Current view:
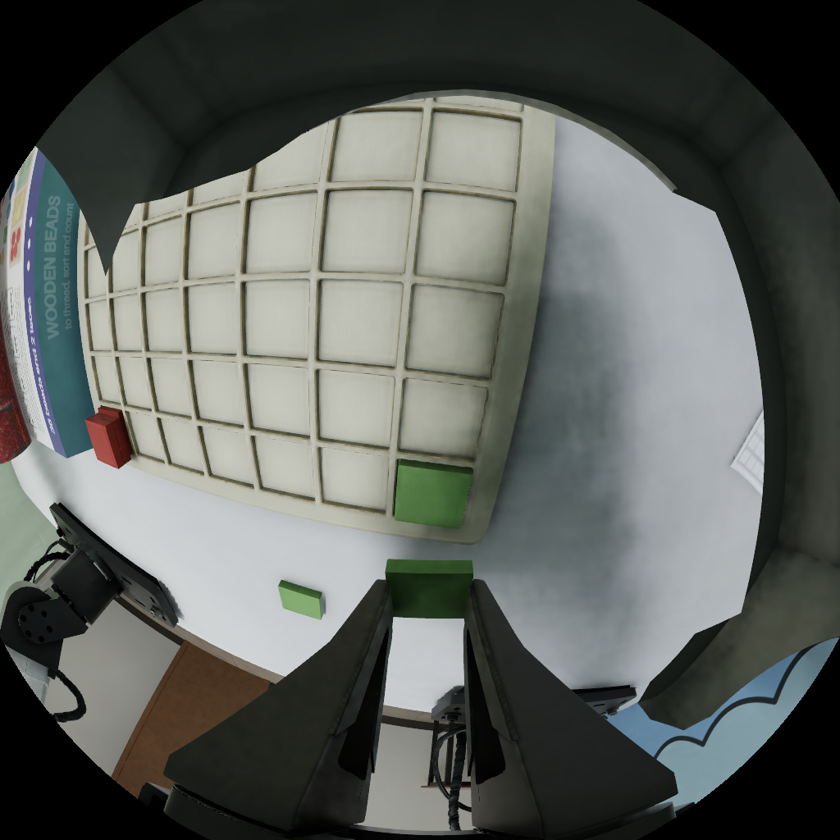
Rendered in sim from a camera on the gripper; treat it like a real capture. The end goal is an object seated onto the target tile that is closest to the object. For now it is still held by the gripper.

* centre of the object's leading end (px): (429, 585)
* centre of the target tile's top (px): (431, 499)
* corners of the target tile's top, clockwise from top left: (397, 464), (473, 474), (460, 529), (393, 520)
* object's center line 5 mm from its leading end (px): (429, 597)
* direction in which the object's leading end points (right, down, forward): [0.05, -0.40, 0.91]
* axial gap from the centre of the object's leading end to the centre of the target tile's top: 26.6 mm
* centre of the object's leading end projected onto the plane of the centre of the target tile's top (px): (435, 529)
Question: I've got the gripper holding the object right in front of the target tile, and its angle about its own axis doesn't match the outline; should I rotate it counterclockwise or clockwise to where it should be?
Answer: Rotate it 6° clockwise.
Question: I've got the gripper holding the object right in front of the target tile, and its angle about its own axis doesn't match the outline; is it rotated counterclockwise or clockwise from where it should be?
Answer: It's rotated 6° counterclockwise from where it should be.
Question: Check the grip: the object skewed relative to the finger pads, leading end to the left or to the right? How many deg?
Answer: 0°
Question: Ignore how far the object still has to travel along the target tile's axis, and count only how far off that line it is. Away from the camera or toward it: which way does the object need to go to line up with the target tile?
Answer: toward
